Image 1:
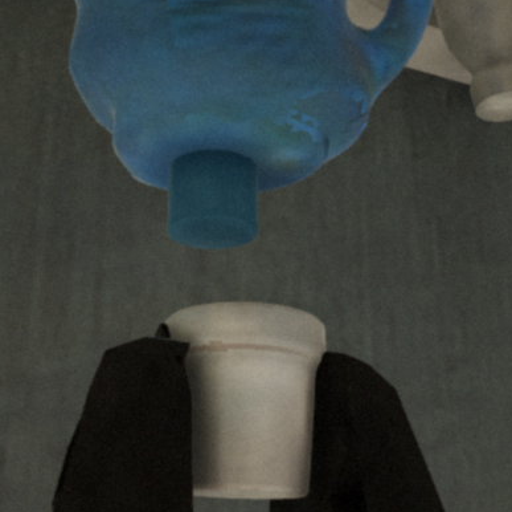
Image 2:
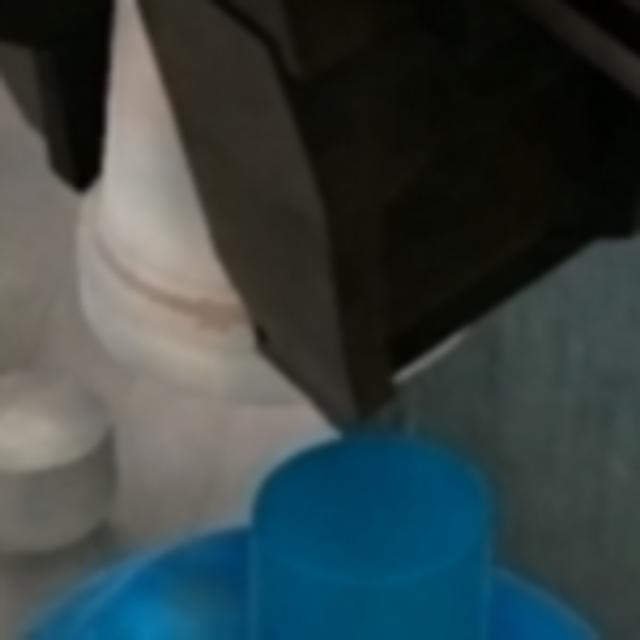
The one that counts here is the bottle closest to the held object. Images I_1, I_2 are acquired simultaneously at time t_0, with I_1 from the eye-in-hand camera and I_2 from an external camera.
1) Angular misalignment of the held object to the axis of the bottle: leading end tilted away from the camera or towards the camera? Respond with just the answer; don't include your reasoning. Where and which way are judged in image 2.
away

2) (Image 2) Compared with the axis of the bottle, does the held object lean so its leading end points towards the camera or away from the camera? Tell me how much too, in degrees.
away, 3 degrees

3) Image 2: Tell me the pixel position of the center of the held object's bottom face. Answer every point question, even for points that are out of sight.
(285, 284)

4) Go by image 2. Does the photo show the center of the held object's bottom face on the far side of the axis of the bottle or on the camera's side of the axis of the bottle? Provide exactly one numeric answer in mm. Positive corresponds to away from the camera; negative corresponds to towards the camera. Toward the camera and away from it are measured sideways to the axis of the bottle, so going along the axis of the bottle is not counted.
1.0

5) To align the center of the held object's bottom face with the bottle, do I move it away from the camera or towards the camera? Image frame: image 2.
towards

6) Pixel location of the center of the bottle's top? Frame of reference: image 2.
(372, 502)

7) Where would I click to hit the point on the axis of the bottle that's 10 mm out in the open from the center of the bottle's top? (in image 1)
(211, 292)

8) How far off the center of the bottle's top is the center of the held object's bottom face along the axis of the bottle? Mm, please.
16.1 mm

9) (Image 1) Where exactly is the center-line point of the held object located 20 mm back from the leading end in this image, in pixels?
(241, 463)

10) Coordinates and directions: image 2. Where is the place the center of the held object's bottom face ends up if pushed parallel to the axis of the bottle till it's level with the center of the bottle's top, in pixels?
(280, 492)

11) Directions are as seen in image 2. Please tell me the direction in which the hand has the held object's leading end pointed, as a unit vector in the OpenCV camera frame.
[-0.07, 0.87, 0.49]

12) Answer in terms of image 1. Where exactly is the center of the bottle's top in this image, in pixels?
(212, 235)

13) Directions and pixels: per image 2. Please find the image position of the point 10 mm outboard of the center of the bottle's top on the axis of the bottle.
(376, 374)

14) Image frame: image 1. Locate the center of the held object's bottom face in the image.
(244, 326)

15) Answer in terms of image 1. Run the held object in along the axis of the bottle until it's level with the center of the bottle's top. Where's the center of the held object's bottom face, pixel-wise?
(244, 229)
